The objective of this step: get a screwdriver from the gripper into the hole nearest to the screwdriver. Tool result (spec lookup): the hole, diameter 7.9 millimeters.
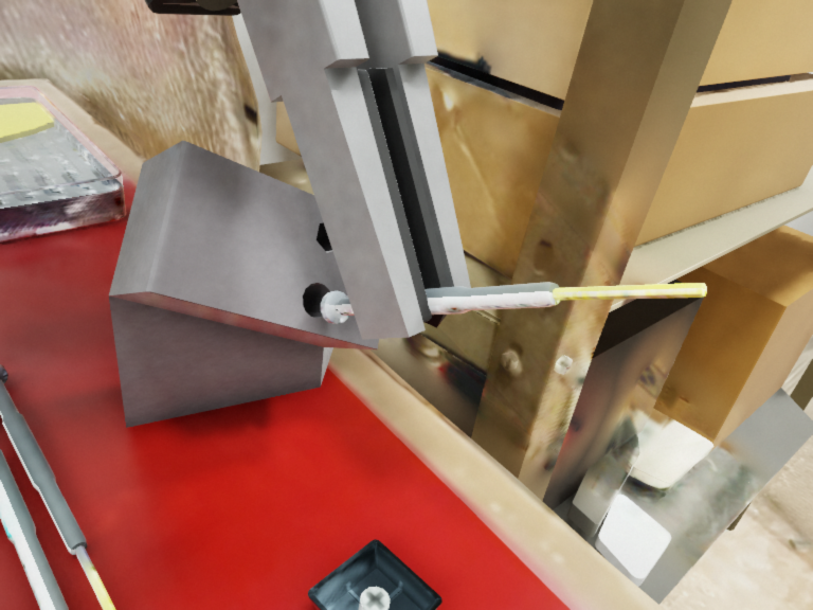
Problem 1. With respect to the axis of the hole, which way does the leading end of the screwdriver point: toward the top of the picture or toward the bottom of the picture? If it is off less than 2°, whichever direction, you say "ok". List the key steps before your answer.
Leading end at (332, 307)
50 mm back along its center line: (513, 297)
If it were straight, that would be at (510, 301)
The difference has a component of 3.7 px toward the top of the picture
At about 6.24 px/mm, that's 3.7 / 6.24 = 0.6 mm
Its rear end leans asin(0.6 / 50) = 1° that way, so its leading end points toward the bottom of the picture
Answer: ok
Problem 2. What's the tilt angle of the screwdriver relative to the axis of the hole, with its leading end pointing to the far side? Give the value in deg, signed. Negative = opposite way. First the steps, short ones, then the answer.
Leading end at (332, 307)
50 mm back along its center line: (513, 297)
If it were straight, that would be at (510, 301)
The difference has a component of 3.0 px to the far side
At about 4.01 px/mm, that's 3.0 / 4.01 = 0.7 mm
Its rear end leans asin(0.7 / 50) = 1° that way, so its leading end points to the near side
Answer: -1
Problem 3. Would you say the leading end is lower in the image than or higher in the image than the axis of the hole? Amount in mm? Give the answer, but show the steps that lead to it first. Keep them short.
Leading end at (332, 307), hole at (317, 300)
Gap along the axis ≈ 2.7 mm
Pushed straight in, it lands at (325, 307)
Its miss has a component of 7.7 px toward the bottom of the picture
Scale that way ≈ 4.5 px/mm
Offset = 7.7 / 4.5 = 1.7 mm
Answer: 1.7 mm lower
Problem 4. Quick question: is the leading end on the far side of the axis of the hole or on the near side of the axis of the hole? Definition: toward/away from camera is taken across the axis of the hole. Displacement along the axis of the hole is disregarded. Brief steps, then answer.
Leading end at (332, 307), hole at (317, 300)
Gap along the axis ≈ 2.7 mm
Pushed straight in, it lands at (325, 307)
Its miss has a component of 7.9 px to the far side
Scale that way ≈ 3.79 px/mm
Offset = 7.9 / 3.79 = 2.1 mm
Answer: Far side
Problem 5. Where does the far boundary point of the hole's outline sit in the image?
(332, 299)
